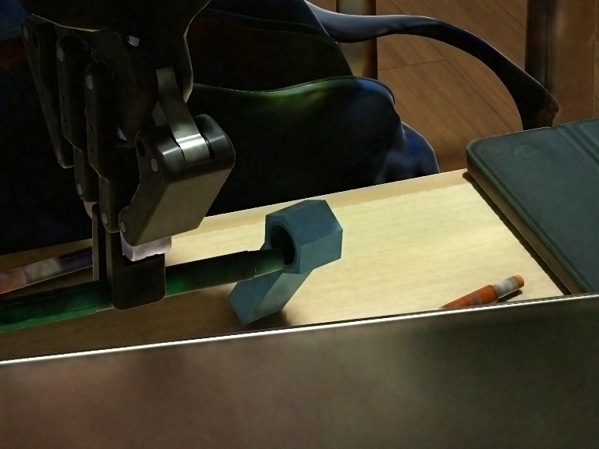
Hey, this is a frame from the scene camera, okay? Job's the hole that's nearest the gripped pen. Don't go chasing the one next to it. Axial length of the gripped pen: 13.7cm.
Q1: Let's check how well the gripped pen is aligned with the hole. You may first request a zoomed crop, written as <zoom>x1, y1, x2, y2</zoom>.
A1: <zoom>150, 180, 330, 360</zoom>
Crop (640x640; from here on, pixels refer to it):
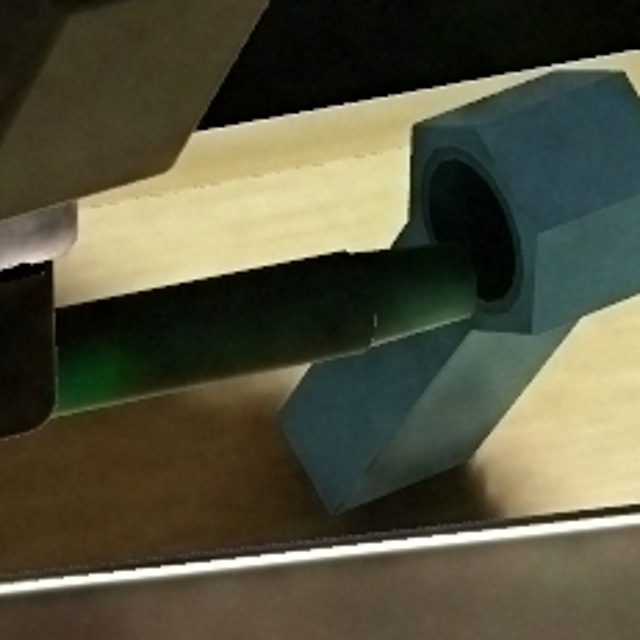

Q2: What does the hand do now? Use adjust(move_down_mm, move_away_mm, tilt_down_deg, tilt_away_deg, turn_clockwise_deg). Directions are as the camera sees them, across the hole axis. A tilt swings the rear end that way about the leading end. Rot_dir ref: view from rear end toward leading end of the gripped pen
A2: adjust(-4.7, -0.2, 9, -4, 0)

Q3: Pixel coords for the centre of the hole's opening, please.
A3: (471, 230)

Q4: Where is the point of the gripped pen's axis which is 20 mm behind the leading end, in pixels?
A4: (301, 311)

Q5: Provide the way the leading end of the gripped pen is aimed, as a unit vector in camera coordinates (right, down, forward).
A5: [0.88, -0.17, 0.43]

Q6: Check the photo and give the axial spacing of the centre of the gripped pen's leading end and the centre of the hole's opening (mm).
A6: 3.5

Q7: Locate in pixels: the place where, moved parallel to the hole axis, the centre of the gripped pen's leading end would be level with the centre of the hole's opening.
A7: (485, 269)
